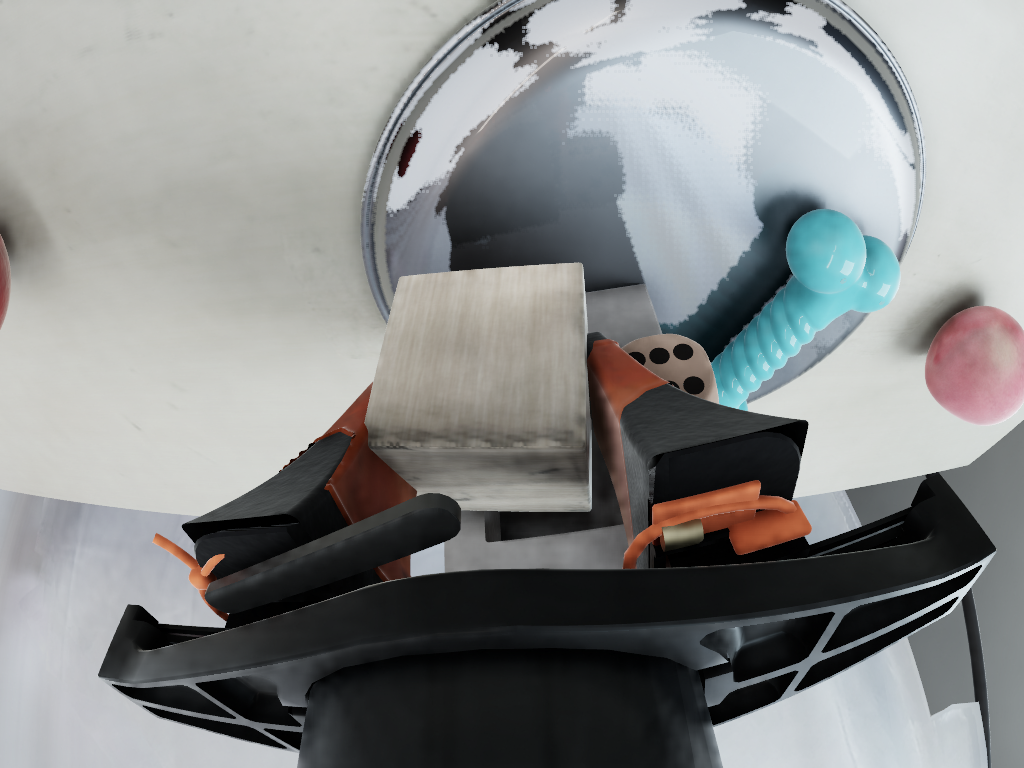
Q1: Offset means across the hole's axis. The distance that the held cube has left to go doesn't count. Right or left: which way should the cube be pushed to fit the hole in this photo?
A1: It should be pushed to the right.
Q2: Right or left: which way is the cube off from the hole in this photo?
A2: It's off to the left.
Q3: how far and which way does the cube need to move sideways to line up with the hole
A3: 14 mm right
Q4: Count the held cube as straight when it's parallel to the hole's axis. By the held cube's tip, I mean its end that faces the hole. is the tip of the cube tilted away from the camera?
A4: yes
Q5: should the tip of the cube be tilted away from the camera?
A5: no
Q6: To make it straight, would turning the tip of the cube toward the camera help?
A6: Yes
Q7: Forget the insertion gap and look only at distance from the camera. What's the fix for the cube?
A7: Move it toward the camera.
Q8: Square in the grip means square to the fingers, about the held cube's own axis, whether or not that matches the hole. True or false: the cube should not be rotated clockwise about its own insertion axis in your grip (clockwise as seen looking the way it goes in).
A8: True
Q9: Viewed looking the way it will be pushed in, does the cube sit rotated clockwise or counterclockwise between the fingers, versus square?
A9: clockwise
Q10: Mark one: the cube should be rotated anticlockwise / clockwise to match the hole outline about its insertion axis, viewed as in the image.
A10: anticlockwise
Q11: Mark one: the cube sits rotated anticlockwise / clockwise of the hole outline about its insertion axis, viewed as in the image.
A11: clockwise
